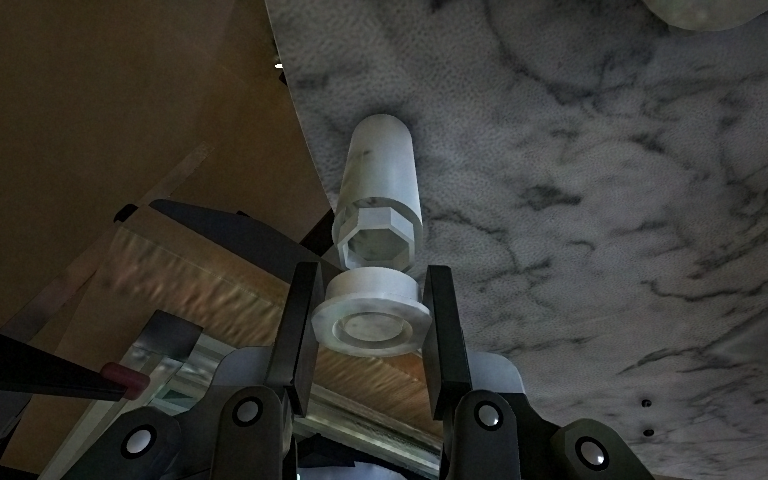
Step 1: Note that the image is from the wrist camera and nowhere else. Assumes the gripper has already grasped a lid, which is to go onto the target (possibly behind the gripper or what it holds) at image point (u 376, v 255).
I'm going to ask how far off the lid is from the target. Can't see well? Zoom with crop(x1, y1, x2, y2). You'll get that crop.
crop(290, 160, 500, 370)
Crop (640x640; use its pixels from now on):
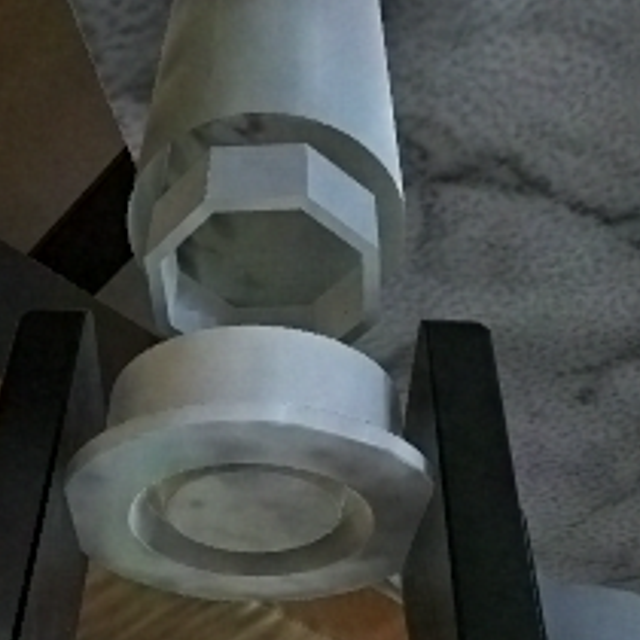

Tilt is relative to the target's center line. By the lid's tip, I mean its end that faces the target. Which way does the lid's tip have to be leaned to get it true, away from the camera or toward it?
Away

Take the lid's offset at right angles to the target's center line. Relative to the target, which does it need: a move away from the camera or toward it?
toward
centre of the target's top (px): (264, 290)
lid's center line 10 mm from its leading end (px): (252, 502)
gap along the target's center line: 3.6 mm
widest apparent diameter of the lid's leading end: 289 px
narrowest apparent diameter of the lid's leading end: 157 px
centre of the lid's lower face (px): (256, 409)
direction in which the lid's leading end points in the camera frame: [0.01, -0.76, 0.65]
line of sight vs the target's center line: 40°
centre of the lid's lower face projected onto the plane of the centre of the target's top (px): (257, 383)
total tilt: 11°
